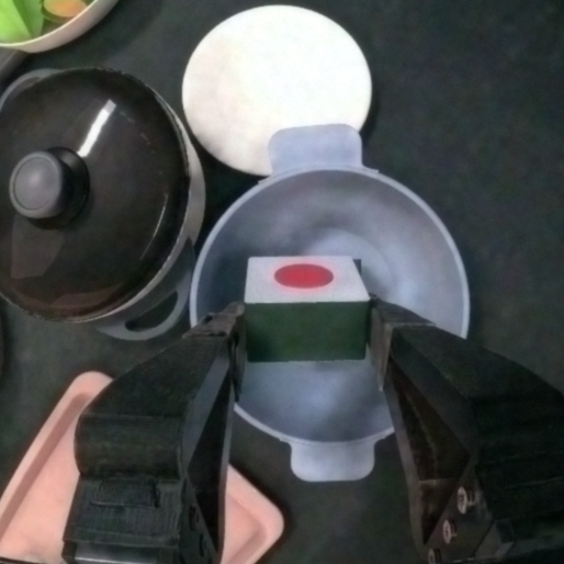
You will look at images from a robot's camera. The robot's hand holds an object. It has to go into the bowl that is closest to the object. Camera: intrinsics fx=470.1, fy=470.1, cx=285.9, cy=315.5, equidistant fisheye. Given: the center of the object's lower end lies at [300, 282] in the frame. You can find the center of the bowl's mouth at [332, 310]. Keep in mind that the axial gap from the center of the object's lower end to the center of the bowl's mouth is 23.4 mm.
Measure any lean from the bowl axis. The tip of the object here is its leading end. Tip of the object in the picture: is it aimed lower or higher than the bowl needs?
higher

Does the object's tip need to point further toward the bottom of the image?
Yes

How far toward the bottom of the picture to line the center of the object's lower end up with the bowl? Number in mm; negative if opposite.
12.5

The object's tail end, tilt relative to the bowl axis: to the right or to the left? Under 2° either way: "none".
right

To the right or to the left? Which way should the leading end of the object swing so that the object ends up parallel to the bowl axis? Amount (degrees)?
right, 4°

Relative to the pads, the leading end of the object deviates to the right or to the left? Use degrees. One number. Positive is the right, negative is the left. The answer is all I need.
-1

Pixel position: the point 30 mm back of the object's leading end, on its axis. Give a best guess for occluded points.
[305, 323]

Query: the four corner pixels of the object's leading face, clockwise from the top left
[248, 257], [351, 255], [348, 306], [250, 308]

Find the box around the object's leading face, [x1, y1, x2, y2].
[248, 255, 351, 308]

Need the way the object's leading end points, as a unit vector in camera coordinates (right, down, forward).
[-0.03, -0.47, 0.88]

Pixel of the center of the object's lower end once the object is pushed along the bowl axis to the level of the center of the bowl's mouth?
[300, 279]

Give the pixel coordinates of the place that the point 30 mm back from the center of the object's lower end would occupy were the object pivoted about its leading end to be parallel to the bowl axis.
[299, 287]

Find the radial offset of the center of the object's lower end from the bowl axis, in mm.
18.1 mm

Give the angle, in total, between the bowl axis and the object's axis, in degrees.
21°
